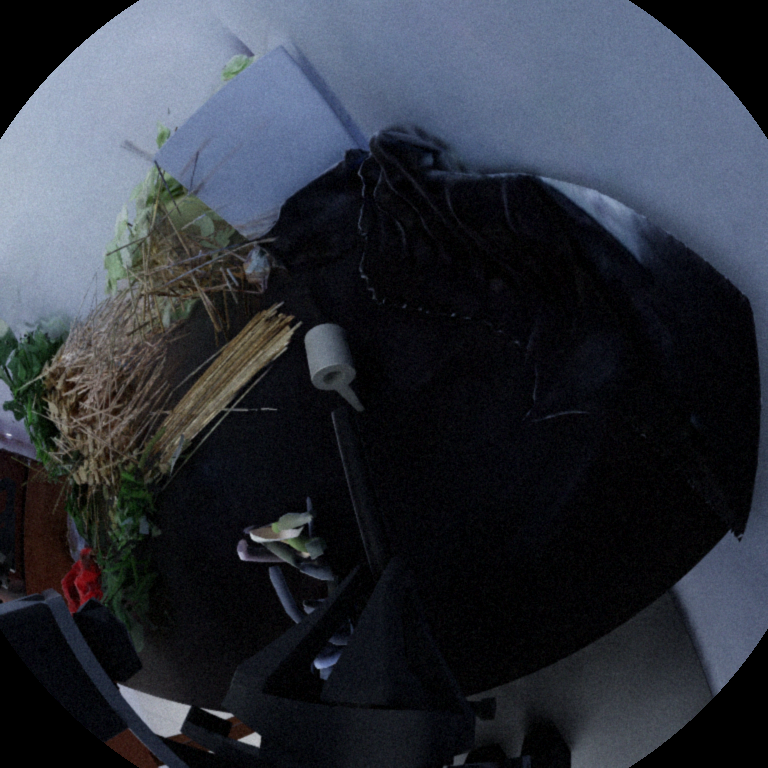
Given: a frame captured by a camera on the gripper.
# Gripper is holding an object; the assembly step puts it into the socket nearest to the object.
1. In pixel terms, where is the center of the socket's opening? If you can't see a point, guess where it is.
(334, 377)
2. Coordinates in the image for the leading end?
(342, 411)
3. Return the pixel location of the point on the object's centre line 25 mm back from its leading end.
(353, 454)
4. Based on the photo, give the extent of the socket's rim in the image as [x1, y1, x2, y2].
[322, 371, 345, 384]
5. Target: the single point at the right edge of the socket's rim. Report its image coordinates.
(345, 375)
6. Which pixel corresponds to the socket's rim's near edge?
(332, 371)
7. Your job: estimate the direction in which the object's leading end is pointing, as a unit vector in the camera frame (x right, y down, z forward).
[-0.27, -0.82, 0.50]
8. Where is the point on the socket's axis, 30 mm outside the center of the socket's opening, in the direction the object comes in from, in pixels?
(345, 424)
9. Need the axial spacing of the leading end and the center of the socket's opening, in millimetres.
21.0
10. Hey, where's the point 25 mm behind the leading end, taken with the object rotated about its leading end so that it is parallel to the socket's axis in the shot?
(353, 454)
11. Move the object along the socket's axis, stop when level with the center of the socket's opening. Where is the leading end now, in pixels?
(335, 379)
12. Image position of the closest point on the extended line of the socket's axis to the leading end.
(341, 409)
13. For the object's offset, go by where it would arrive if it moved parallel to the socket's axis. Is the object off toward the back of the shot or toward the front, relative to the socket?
Toward the back
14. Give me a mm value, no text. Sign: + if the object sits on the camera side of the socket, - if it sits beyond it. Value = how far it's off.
-2.0
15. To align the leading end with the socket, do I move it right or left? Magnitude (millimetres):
0.3 mm left
